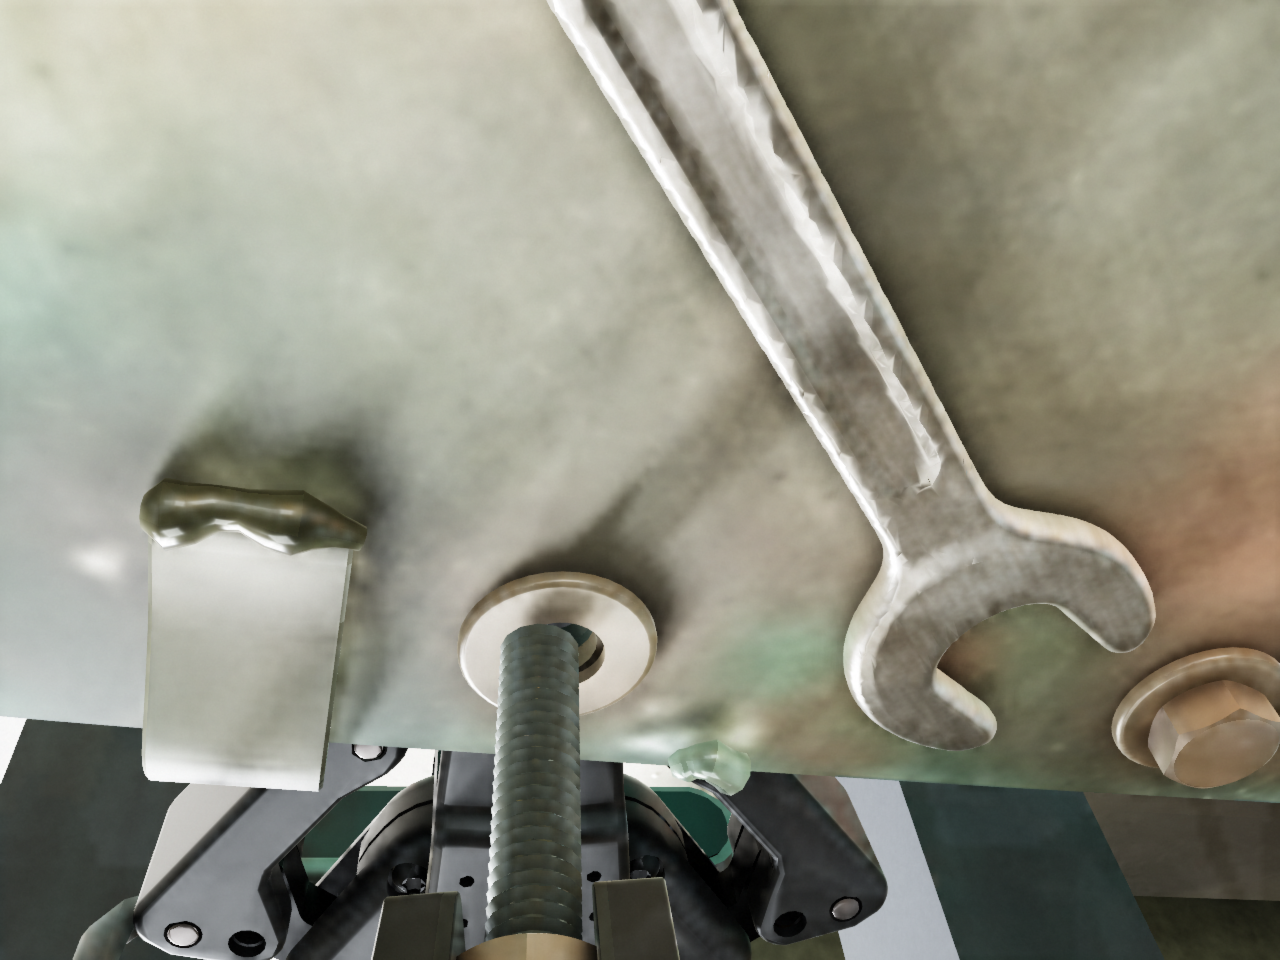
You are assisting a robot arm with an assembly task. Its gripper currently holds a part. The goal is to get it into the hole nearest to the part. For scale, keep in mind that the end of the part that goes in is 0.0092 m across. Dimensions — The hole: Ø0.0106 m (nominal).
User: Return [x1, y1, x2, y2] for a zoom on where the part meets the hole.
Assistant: [350, 490, 820, 960]
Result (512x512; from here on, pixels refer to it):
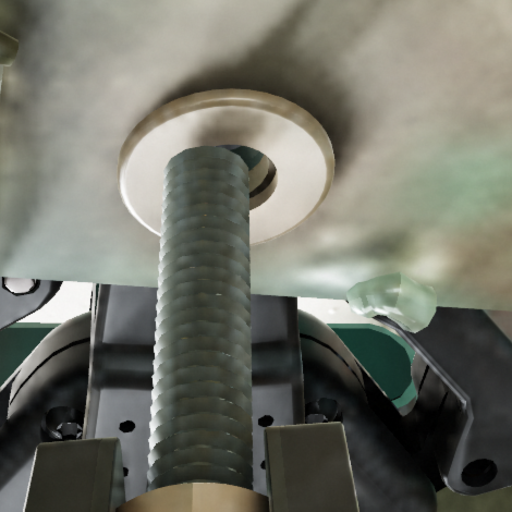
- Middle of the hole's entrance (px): (227, 180)
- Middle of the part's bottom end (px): (206, 170)
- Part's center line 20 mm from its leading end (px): (203, 326)
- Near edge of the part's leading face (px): (204, 139)
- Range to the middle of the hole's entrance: 14.2 cm
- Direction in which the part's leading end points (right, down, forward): [-0.05, -0.63, 0.78]
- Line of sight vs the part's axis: 46.9°
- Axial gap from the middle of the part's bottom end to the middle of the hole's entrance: 1 mm
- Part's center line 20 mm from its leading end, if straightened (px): (214, 323)
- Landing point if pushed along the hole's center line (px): (206, 160)

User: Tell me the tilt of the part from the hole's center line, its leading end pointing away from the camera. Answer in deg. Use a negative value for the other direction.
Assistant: -1.0

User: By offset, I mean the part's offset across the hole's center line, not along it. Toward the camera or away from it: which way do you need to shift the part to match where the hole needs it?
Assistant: Away

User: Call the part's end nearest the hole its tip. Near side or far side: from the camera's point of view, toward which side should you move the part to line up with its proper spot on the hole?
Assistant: Far side
